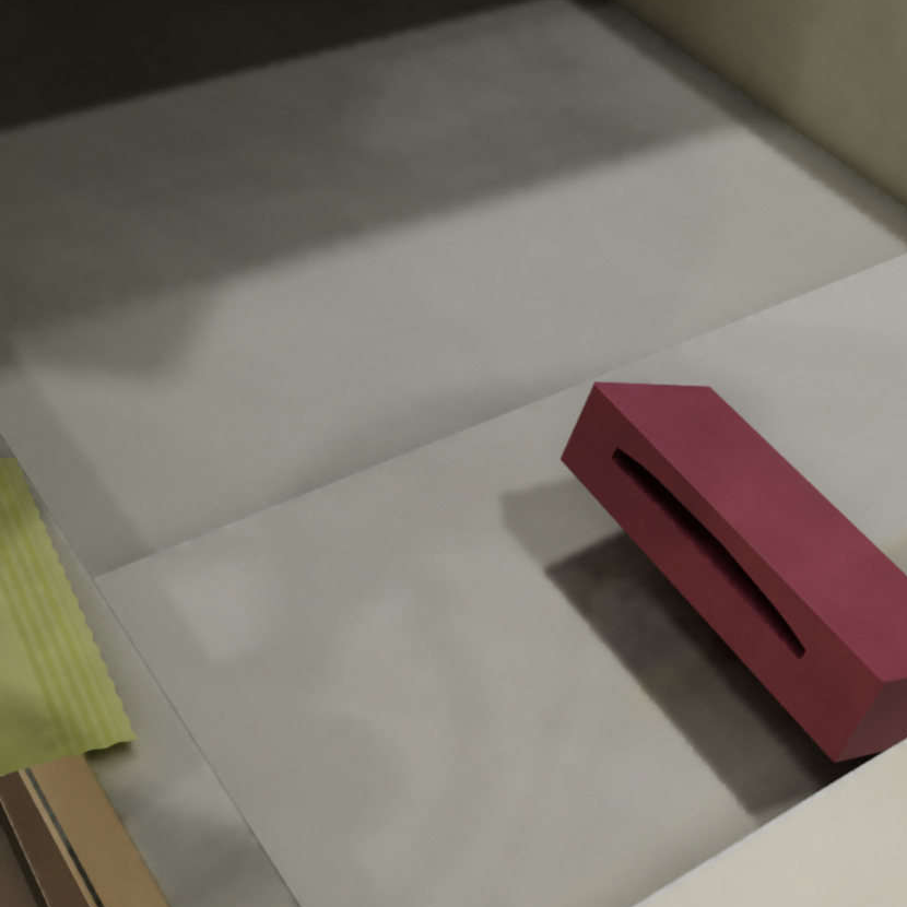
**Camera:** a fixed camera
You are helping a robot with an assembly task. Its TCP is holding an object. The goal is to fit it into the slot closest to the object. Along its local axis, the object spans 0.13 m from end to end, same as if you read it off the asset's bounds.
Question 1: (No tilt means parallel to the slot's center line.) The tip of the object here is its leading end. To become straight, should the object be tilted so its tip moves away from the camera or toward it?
It should be tilted so its tip moves away from the camera.
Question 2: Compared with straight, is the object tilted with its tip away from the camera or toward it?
It's tilted with its tip toward the camera.
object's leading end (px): [73, 584]
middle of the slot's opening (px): [705, 543]
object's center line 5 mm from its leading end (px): [32, 591]
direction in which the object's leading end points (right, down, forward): [0.81, -0.17, 0.56]
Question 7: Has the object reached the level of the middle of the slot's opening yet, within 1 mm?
no
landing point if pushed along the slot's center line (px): [705, 542]
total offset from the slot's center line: 0.0001 m
